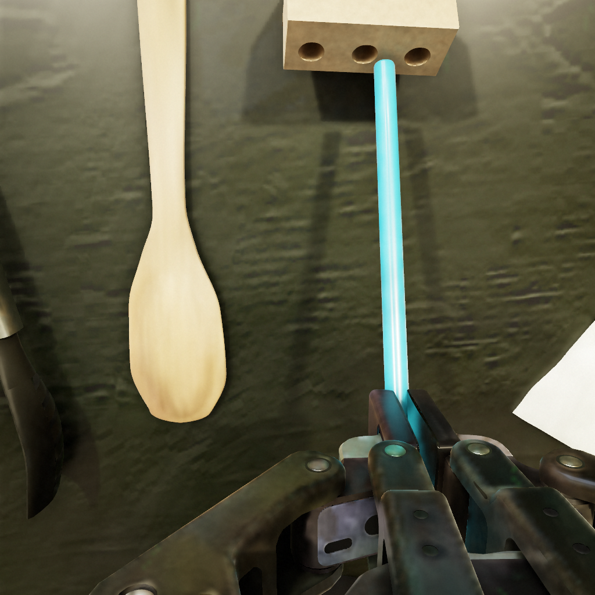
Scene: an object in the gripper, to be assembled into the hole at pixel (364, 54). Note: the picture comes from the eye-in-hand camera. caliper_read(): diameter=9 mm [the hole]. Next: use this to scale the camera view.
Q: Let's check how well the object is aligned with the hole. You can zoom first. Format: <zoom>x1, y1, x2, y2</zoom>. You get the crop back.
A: <zoom>320, 10, 450, 140</zoom>
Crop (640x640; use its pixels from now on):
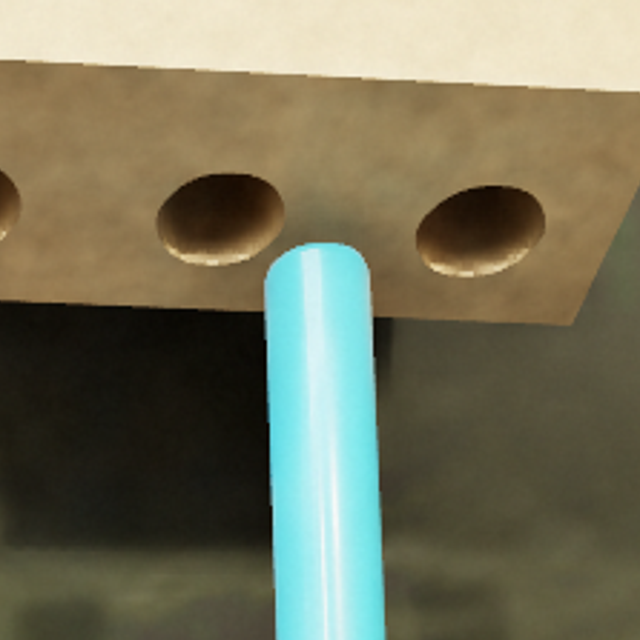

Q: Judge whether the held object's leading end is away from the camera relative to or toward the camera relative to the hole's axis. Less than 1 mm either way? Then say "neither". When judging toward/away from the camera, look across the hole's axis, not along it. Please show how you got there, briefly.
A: Leading end at (316, 266), hole at (220, 219)
Gap along the axis ≈ 2.2 mm
Pushed straight in, it lands at (314, 240)
Its miss has a component of 33.5 px away from the camera
Scale that way ≈ 9.98 px/mm
Offset = 33.5 / 9.98 = 3.4 mm
Answer: away

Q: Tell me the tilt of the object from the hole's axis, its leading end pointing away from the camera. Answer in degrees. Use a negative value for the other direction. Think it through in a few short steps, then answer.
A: If it were straight, the object would be seen about 51° from end-on
It's seen about 57° from end-on
Its rear end leans 57 - 51 = 6° away from the camera, so its leading end points toward the camera
Answer: -6

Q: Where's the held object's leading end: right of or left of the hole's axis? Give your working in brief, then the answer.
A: Leading end at (316, 266), hole at (220, 219)
Gap along the axis ≈ 2.2 mm
Pushed straight in, it lands at (314, 240)
Its miss has a component of 92.6 px right
Scale that way ≈ 14.53 px/mm
Offset = 92.6 / 14.53 = 6.4 mm
Answer: right

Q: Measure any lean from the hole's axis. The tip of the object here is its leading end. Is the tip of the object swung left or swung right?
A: It's swung right.

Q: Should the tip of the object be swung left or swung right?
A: It should be swung left.
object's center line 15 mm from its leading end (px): (324, 462)
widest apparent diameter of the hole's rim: 130 px
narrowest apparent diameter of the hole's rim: 91 px
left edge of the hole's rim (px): (155, 229)
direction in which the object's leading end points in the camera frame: [-0.01, -0.98, 0.18]
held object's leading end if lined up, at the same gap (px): (222, 246)
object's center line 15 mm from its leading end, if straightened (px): (330, 448)
